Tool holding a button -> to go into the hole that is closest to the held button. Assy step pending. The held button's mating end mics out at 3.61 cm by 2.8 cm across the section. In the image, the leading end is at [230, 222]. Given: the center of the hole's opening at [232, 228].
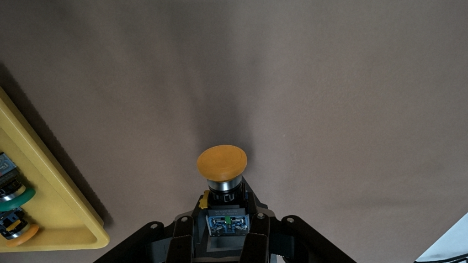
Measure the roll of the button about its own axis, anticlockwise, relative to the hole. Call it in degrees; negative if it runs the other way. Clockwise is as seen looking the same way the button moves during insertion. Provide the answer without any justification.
-1.0

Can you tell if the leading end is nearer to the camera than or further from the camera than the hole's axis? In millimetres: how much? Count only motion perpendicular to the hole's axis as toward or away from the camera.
Further, 3.1 mm

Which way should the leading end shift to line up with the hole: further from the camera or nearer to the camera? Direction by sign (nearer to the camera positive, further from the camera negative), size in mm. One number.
3.1

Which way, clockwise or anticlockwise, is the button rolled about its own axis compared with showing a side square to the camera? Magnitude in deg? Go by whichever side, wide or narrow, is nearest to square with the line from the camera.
Clockwise, 10.3°

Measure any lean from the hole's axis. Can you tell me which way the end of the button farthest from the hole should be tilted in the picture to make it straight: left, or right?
Left

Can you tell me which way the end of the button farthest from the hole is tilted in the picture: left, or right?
Right

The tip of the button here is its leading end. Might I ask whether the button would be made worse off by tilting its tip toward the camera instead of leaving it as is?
Yes

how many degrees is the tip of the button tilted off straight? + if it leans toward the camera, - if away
+2.6°
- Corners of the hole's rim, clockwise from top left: [214, 214], [252, 210], [255, 244], [210, 248]
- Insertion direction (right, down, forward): [0.16, 0.86, 0.49]
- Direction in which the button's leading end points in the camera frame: [0.09, 0.90, 0.43]
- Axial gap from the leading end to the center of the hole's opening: 5.5 mm
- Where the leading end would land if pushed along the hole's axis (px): [231, 225]
